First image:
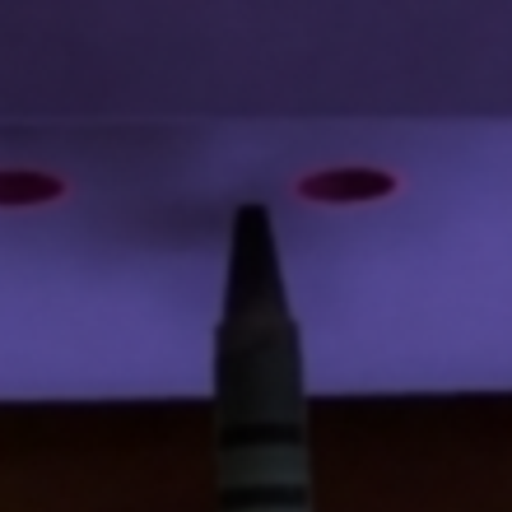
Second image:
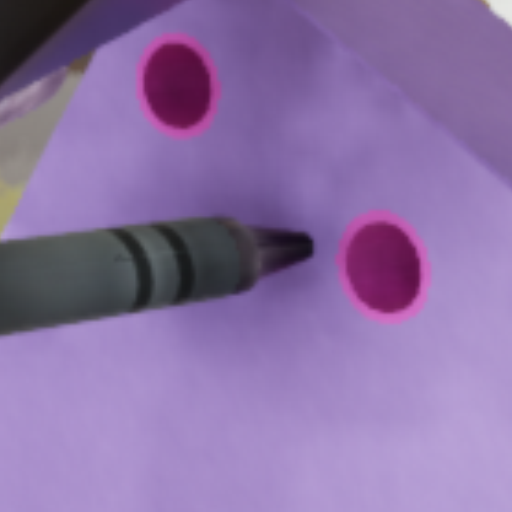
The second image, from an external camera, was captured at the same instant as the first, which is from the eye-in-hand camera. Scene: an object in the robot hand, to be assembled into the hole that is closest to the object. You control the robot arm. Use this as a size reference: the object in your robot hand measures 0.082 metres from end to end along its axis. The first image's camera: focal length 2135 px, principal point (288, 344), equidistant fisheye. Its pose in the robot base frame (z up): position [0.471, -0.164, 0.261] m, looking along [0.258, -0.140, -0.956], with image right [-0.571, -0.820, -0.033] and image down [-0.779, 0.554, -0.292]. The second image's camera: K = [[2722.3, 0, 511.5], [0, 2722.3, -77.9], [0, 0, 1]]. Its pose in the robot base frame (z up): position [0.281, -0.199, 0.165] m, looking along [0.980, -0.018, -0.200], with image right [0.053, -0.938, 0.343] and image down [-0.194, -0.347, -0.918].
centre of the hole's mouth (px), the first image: (347, 186)
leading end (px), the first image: (251, 202)
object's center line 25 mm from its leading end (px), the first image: (263, 465)
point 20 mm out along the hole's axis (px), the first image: (362, 395)
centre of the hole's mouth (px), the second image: (383, 268)
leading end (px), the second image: (306, 245)
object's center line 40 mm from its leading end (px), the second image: (19, 291)
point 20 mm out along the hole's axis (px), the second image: (255, 288)
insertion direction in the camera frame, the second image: [0.54, 0.02, 0.84]
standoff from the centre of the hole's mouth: 0 mm
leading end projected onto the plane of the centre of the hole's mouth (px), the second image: (308, 244)
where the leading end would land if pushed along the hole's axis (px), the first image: (251, 200)

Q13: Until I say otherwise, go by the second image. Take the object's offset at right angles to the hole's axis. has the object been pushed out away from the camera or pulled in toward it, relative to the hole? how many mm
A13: pushed out away from the camera, 9 mm

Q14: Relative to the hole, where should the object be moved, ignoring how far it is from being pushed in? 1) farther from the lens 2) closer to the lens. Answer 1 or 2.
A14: 2

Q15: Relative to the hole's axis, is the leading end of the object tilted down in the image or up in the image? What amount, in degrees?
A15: up, 0.7 degrees

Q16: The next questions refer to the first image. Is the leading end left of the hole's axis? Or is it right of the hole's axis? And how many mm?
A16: left, 9 mm
